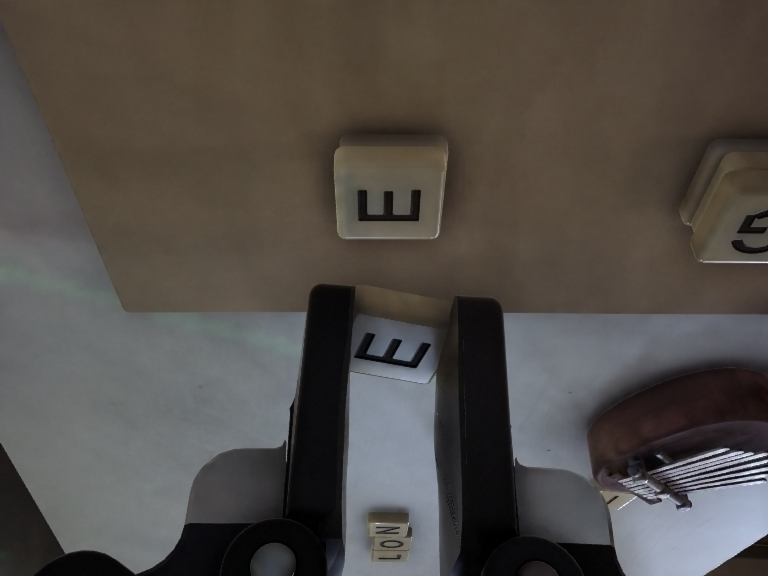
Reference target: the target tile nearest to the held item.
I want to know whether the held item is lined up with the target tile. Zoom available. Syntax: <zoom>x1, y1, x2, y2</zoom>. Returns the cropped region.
<zoom>270, 80, 560, 370</zoom>
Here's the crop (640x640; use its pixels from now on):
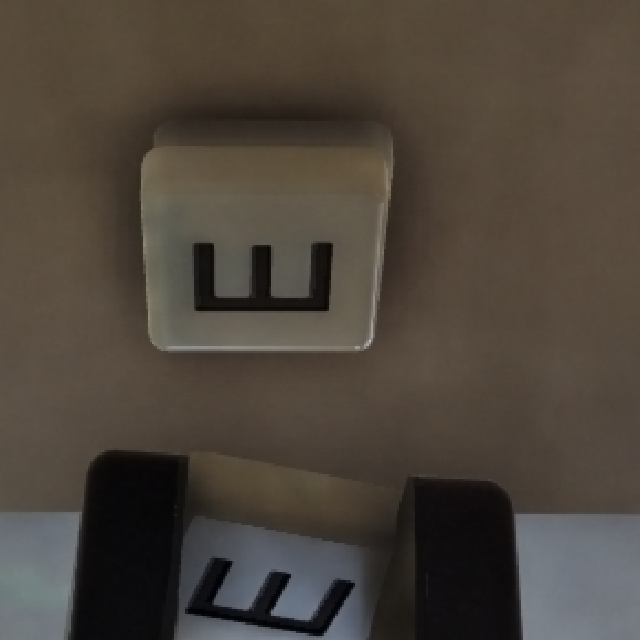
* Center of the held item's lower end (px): (275, 542)
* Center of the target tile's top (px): (263, 277)
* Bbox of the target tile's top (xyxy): [138, 187, 392, 357]
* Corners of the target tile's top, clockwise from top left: (138, 187), (392, 188), (375, 357), (148, 357)
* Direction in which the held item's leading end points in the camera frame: [0.03, -0.79, 0.61]
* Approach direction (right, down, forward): [0.00, -0.79, 0.62]
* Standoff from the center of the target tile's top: 21 mm
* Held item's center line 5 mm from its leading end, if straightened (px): (276, 596)
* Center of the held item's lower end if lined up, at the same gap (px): (266, 481)
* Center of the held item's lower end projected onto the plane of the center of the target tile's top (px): (272, 342)
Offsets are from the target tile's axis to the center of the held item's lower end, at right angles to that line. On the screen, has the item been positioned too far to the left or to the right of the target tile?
It has been positioned too far to the right.
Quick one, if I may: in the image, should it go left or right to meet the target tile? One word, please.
left
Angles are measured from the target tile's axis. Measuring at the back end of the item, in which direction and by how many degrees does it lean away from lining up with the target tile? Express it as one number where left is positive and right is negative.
+1.7°
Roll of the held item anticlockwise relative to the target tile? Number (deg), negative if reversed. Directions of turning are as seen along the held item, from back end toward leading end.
-15.7
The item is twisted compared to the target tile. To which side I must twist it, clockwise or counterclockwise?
Counterclockwise
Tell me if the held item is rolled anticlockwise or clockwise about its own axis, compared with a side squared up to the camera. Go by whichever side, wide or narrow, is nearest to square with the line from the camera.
Clockwise
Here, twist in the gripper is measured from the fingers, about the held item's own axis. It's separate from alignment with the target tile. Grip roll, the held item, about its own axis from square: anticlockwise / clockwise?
Clockwise
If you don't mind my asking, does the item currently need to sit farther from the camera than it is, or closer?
closer
